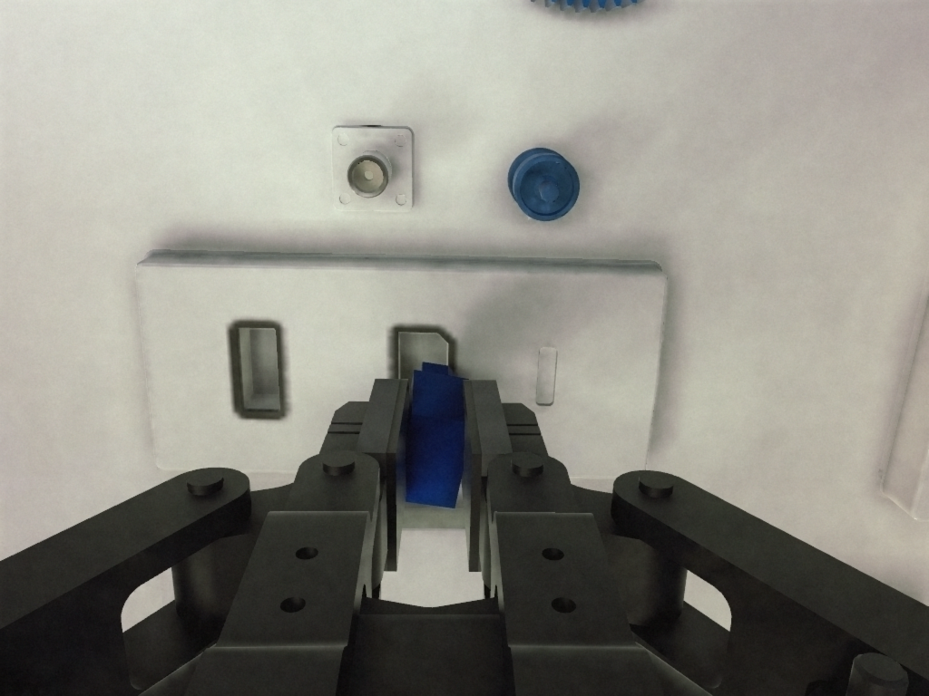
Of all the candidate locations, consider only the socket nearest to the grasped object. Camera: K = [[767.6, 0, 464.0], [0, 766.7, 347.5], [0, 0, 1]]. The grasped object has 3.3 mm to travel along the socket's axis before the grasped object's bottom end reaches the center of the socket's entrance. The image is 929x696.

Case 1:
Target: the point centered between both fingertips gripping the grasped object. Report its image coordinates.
(435, 437)
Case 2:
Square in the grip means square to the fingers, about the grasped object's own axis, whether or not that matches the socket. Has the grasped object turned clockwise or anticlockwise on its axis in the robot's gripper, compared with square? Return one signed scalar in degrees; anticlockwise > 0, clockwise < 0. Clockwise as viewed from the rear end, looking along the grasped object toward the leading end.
-9.4
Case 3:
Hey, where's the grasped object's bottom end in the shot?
(433, 395)
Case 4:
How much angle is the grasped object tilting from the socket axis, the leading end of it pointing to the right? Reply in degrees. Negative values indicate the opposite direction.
-1.0
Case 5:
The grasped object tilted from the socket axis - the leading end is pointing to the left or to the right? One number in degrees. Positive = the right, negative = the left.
-1.0
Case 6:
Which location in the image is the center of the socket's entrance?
(423, 374)
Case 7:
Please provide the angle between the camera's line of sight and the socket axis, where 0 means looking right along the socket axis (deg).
20.6°
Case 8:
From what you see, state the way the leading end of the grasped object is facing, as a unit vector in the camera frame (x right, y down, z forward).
[-0.04, -0.46, 0.89]
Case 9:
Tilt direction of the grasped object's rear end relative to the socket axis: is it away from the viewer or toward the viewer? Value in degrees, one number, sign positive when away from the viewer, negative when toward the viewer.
8.7
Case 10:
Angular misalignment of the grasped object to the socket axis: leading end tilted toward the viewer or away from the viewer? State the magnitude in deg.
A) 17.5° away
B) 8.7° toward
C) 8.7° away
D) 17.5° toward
B
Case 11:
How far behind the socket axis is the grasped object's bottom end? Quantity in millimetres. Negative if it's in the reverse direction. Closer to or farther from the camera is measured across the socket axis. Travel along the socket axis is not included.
4
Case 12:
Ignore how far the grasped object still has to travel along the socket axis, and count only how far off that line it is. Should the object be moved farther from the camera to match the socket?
No
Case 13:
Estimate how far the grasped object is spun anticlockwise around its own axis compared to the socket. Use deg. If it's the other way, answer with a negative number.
-9.0
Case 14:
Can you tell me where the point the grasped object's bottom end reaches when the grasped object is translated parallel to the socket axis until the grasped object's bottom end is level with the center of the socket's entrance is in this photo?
(433, 390)
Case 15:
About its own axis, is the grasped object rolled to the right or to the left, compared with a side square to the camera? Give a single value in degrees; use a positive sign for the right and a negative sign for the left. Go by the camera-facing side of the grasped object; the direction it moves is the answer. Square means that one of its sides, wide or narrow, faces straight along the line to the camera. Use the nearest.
10.1
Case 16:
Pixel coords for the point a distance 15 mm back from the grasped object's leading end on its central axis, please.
(433, 432)
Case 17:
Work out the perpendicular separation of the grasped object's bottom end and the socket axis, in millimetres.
5 mm
